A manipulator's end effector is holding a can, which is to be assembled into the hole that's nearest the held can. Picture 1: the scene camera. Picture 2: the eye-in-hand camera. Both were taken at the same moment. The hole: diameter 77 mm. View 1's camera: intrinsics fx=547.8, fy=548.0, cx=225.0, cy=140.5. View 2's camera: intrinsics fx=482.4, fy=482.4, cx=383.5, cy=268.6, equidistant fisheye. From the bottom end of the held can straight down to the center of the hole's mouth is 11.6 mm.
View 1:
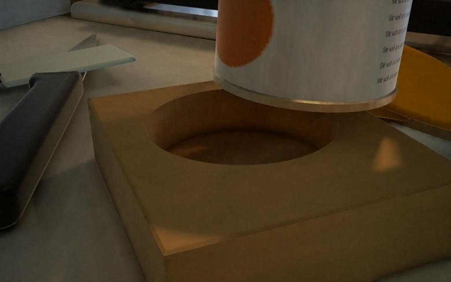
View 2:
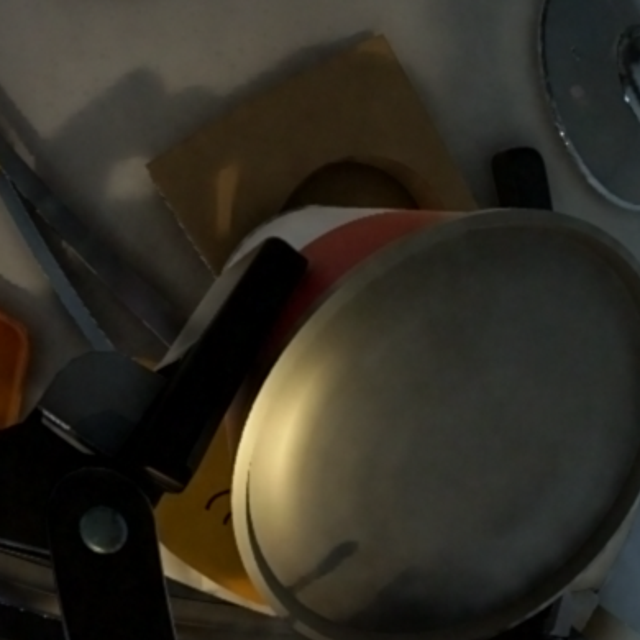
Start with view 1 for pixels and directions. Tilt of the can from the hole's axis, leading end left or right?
left
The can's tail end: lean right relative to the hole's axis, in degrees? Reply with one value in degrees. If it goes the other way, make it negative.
+5
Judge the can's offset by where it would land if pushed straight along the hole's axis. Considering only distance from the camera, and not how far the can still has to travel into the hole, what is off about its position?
It is too far from the camera
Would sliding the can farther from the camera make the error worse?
Yes
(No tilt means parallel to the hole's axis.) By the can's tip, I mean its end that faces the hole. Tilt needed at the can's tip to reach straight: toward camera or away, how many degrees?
Away, 2°
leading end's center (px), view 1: [302, 80]
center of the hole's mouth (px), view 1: [241, 120]
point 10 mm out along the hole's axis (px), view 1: [241, 97]
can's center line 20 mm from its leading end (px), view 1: [308, 32]
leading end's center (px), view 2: [323, 314]
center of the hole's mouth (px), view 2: [369, 254]
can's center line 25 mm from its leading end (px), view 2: [342, 332]
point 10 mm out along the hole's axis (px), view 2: [380, 256]
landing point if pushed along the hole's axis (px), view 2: [313, 309]
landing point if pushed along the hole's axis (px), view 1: [301, 106]
